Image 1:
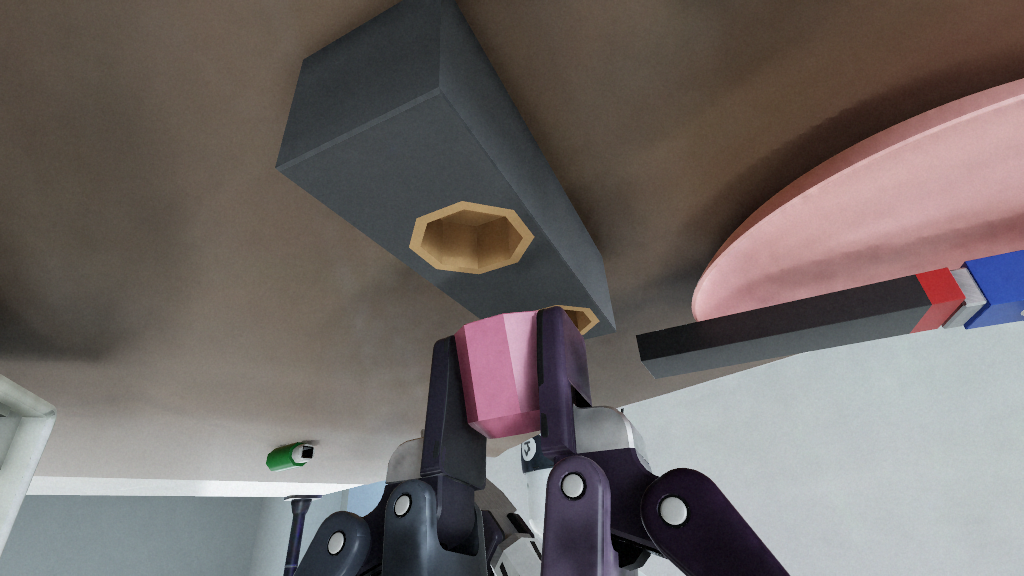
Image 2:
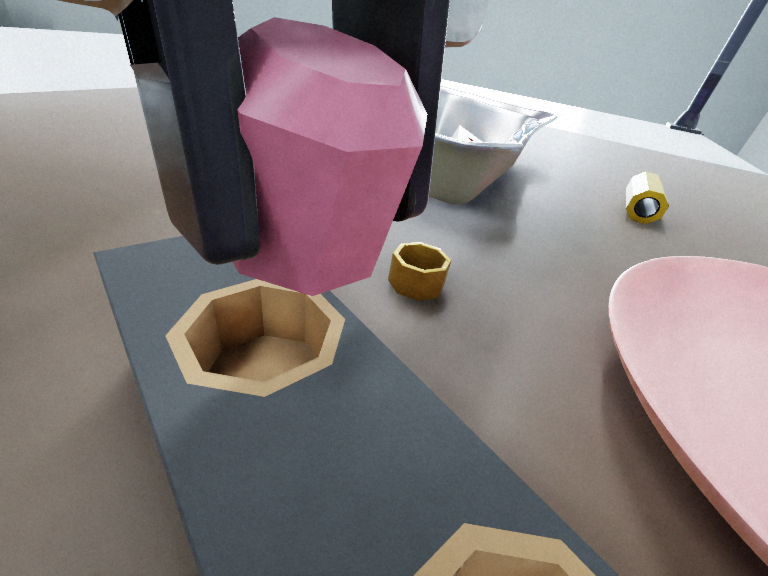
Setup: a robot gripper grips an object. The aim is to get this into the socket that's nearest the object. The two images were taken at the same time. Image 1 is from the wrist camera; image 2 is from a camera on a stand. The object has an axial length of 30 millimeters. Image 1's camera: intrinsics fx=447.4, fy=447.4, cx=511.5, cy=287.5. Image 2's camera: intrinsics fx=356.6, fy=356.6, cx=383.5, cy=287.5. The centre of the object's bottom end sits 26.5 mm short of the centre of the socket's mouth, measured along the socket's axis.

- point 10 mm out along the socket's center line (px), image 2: [258, 292]
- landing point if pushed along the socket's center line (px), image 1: [500, 248]

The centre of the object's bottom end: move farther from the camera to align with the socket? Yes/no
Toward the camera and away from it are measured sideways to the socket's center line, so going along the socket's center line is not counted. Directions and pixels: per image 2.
yes

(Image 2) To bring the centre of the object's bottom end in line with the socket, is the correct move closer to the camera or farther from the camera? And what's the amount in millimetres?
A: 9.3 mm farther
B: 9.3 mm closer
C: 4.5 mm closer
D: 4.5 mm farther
D
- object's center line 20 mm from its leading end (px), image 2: [321, 127]
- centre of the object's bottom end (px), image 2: [302, 233]
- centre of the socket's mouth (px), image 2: [261, 326]
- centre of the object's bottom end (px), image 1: [505, 324]
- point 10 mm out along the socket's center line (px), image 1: [472, 269]
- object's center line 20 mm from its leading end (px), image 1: [517, 394]

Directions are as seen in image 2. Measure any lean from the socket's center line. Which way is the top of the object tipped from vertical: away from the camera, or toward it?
toward

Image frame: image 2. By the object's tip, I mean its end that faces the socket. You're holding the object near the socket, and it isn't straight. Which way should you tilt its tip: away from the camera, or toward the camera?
toward
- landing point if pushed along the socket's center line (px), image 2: [302, 337]
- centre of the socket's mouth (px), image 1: [471, 242]
